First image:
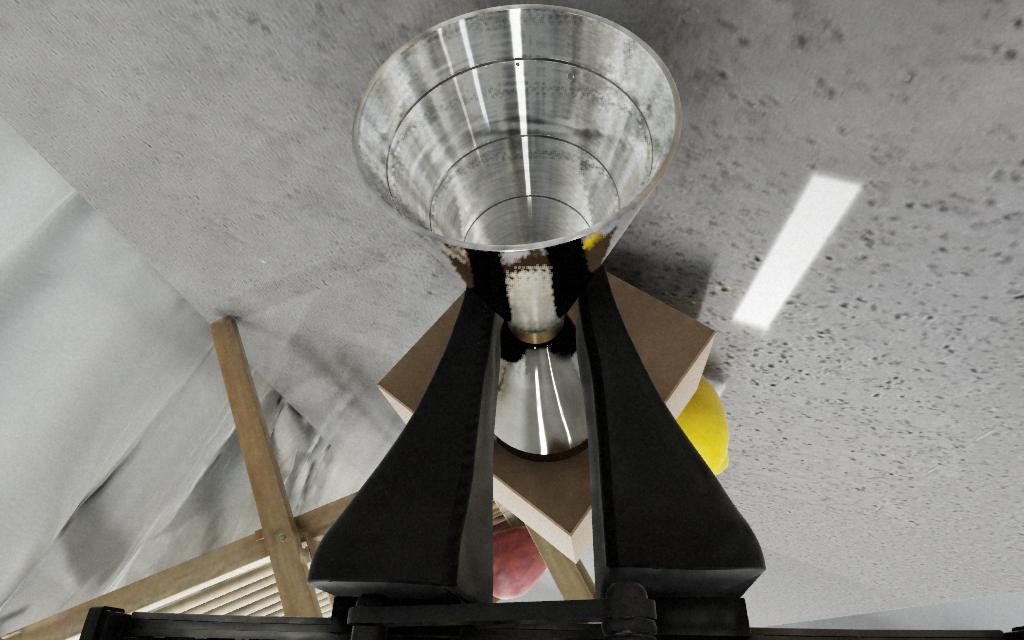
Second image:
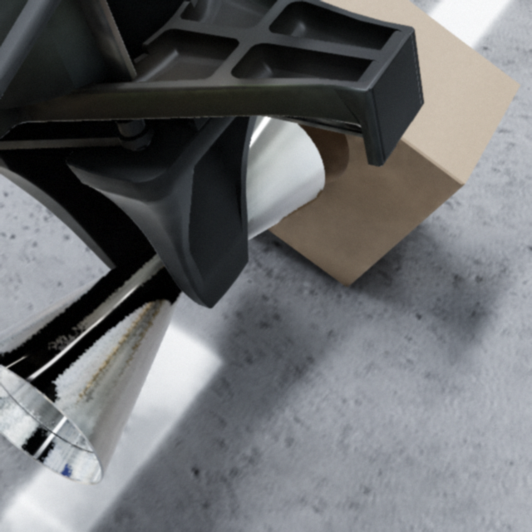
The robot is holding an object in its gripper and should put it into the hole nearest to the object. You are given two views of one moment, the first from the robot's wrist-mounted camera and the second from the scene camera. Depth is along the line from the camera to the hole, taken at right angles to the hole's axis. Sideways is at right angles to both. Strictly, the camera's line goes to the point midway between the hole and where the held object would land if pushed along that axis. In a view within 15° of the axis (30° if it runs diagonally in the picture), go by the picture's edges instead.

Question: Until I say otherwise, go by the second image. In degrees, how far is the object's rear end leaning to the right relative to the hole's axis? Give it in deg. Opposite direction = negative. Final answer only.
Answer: -4

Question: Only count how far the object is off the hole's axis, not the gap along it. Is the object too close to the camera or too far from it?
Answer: Too close

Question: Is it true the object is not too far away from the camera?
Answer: Yes

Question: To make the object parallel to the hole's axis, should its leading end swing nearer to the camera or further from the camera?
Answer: Nearer

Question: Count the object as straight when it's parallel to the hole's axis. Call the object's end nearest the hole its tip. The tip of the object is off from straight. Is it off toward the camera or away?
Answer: away

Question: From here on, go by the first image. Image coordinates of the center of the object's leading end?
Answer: (543, 388)

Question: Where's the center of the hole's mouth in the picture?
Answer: (545, 398)

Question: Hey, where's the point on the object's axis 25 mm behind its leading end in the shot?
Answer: (540, 356)

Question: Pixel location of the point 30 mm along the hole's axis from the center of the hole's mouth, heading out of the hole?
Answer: (538, 356)

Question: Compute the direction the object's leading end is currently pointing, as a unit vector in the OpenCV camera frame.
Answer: [0.09, 0.45, 0.89]

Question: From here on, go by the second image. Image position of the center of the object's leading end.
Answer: (268, 154)

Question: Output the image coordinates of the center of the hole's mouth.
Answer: (288, 134)

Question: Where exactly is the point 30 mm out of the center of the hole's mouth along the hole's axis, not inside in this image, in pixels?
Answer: (242, 196)

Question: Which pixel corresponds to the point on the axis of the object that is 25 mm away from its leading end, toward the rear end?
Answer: (224, 203)

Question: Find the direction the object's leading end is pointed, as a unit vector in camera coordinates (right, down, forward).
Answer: [0.53, -0.65, 0.54]

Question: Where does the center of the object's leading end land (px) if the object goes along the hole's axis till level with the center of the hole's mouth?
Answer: (286, 129)

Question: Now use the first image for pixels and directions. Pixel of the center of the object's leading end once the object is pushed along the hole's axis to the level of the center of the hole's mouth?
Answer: (546, 404)

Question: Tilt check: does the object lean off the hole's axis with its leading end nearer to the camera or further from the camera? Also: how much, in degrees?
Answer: 4° further
